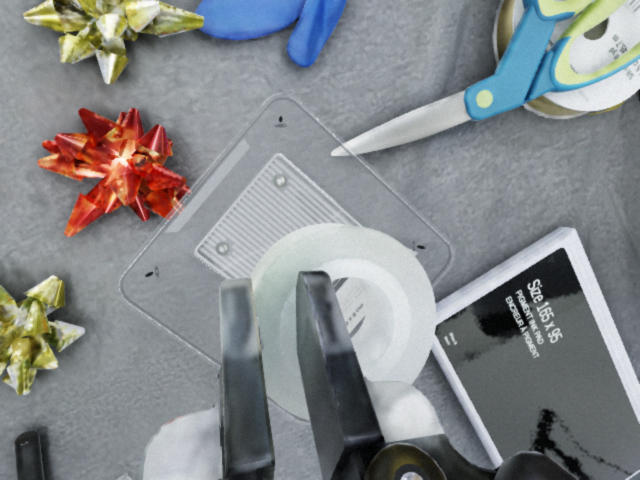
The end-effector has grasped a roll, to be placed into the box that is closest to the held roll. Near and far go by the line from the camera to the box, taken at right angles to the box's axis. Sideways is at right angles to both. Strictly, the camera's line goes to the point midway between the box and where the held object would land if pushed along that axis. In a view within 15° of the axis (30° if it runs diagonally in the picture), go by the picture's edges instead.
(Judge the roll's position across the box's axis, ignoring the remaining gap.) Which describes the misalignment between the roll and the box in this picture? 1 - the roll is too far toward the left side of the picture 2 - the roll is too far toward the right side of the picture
2
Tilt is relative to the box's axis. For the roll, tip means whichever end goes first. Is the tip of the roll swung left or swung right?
It's swung left.
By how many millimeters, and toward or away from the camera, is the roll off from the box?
8 mm away from the camera.
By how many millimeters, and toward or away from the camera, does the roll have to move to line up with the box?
8 mm toward the camera.
